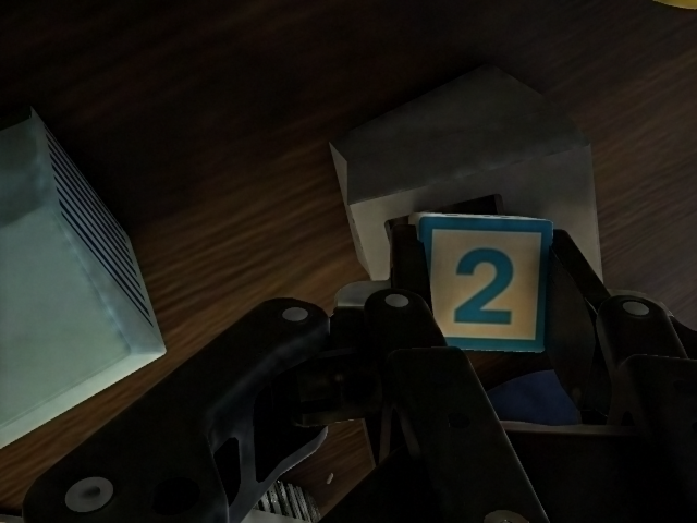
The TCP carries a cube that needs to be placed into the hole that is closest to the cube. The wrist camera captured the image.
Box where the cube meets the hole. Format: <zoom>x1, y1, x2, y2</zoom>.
<zoom>230, 130, 570, 470</zoom>
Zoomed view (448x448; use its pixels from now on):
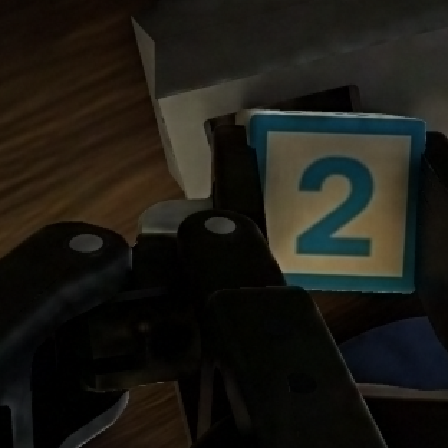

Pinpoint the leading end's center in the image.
(306, 185)

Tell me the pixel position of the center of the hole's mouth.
(293, 167)

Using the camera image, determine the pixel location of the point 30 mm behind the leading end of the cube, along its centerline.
(334, 204)

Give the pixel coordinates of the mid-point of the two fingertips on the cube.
(320, 175)

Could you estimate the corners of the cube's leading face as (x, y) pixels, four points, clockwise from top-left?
(235, 108), (384, 113), (376, 260), (229, 255)

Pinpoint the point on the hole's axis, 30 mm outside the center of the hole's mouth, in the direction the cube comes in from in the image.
(315, 251)

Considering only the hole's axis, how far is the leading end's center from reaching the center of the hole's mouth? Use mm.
8 mm

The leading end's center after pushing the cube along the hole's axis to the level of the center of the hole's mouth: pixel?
(300, 165)

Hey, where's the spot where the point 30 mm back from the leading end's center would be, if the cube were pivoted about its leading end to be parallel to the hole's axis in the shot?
(331, 276)

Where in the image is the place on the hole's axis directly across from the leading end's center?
(299, 187)

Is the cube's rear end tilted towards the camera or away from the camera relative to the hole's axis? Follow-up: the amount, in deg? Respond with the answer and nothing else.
Towards, 25°

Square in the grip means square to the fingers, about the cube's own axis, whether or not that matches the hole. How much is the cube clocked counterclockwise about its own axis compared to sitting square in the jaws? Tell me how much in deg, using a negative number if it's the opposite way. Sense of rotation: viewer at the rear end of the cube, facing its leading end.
0

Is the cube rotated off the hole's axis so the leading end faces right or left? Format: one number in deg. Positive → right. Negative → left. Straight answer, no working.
-7

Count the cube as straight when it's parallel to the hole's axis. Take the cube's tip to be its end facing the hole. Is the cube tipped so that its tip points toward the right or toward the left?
Its tip points toward the left.

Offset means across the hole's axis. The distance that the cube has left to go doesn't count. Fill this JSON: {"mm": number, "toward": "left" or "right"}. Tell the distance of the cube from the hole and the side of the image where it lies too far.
{"mm": 2, "toward": "right"}

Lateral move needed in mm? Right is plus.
-2 mm

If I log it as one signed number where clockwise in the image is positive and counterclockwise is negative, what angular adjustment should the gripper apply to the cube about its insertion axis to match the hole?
-17°

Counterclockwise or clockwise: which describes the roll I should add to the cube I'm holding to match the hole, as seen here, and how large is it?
Counterclockwise, 17°.
